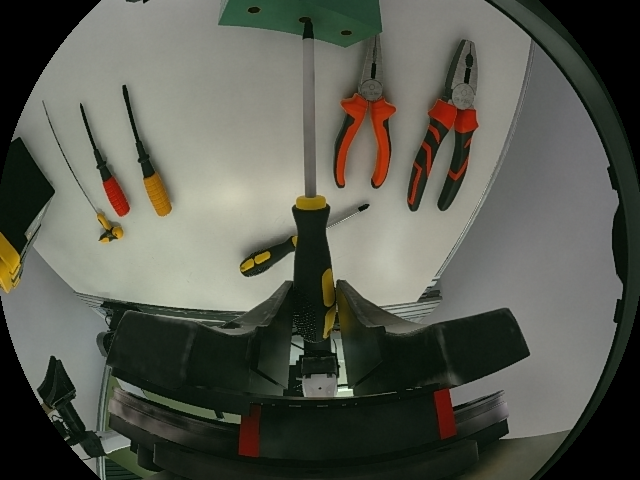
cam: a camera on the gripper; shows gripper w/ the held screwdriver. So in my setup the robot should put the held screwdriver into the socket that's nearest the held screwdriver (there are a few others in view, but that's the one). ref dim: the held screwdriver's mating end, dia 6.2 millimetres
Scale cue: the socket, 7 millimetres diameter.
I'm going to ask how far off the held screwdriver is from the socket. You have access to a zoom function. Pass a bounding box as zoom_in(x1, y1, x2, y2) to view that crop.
zoom_in(250, 0, 350, 100)
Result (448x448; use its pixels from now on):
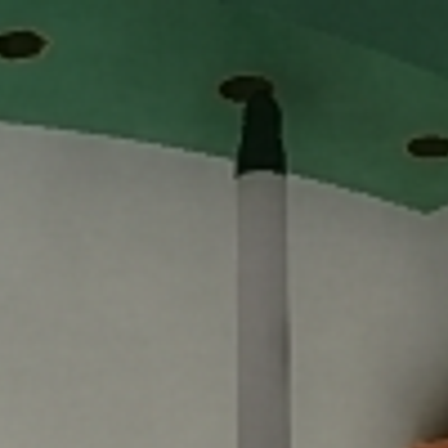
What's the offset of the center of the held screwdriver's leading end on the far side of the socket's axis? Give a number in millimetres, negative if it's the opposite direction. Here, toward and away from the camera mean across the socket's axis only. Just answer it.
-4.0
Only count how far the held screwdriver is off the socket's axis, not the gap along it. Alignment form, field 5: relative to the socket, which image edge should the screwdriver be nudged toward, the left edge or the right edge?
Left edge
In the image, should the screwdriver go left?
Yes
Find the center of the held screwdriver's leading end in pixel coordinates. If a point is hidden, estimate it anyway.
(260, 90)
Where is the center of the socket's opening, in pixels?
(246, 89)
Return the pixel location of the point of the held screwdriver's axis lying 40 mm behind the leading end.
(262, 365)
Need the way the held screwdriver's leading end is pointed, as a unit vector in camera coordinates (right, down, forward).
[-0.01, -0.92, -0.39]
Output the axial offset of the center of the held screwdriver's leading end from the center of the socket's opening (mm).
3.0 mm
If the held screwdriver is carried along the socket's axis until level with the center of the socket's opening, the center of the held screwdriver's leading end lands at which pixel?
(260, 73)
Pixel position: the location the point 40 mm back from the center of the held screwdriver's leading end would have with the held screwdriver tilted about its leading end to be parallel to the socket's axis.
(264, 364)
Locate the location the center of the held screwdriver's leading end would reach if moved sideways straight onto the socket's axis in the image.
(246, 106)
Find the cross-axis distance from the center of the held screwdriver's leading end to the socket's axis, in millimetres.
4.3 mm
